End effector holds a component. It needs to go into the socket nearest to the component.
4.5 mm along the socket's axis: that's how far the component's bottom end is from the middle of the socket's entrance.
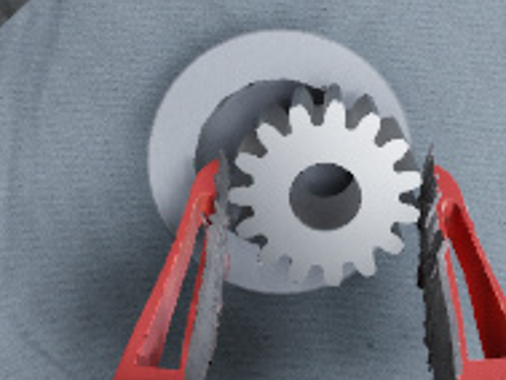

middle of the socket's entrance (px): (278, 164)
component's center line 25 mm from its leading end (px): (325, 196)
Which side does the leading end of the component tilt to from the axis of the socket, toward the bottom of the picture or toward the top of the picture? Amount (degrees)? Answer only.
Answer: up, 8°
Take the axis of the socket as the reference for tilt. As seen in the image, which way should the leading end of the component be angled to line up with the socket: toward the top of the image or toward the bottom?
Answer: bottom
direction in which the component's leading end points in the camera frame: [0.01, -0.06, 1.00]
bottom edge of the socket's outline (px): (279, 248)
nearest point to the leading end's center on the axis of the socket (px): (277, 166)
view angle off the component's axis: 15°
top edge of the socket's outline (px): (278, 78)
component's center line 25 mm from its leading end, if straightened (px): (324, 181)
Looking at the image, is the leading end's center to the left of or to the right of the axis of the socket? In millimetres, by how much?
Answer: right, 11.7 mm
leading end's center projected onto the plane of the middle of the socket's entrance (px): (325, 165)
